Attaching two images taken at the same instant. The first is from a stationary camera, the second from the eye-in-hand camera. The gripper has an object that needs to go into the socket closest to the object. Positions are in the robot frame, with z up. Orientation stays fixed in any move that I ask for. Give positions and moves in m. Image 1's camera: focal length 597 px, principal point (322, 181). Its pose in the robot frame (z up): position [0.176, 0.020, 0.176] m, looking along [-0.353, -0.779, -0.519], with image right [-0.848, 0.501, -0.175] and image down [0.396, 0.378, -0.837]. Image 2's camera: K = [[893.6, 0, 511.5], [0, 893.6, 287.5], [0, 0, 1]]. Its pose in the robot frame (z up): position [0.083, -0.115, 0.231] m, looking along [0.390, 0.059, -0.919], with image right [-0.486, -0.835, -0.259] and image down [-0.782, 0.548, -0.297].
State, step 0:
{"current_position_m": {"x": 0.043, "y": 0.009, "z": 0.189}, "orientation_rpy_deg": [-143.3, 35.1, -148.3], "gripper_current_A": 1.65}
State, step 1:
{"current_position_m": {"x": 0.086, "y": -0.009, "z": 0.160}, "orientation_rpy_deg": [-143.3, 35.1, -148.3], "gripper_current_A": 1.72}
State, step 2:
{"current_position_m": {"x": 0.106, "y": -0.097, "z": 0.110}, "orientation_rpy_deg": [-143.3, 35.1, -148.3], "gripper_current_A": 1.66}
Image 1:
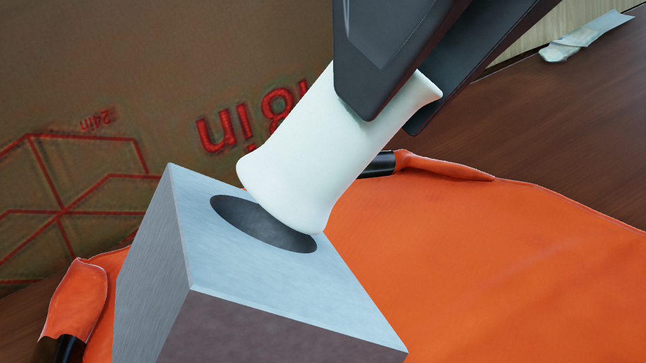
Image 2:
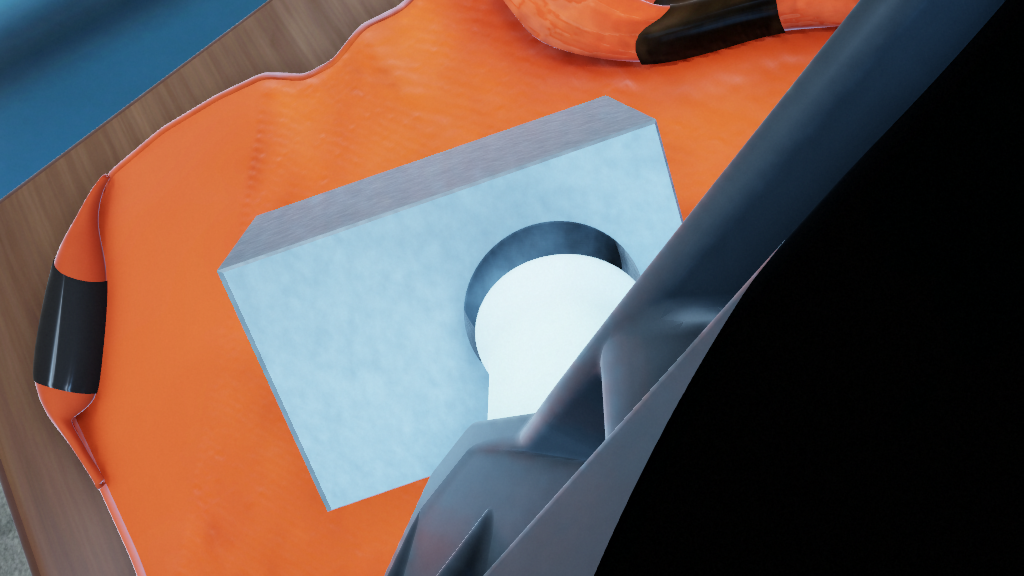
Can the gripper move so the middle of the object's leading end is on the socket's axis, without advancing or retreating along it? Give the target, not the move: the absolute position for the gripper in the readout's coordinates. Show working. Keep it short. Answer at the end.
Now at {"x": 0.106, "y": -0.097, "z": 0.110}
Move by {"x": 0.001, "y": 0.000, "z": 0.000}
x: 0.106 + 0.001 = 0.107
y: -0.097 + 0.000 = -0.097
z: 0.110 + 0.000 = 0.110
Answer: {"x": 0.107, "y": -0.097, "z": 0.110}
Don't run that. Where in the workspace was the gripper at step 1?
{"x": 0.086, "y": -0.009, "z": 0.160}
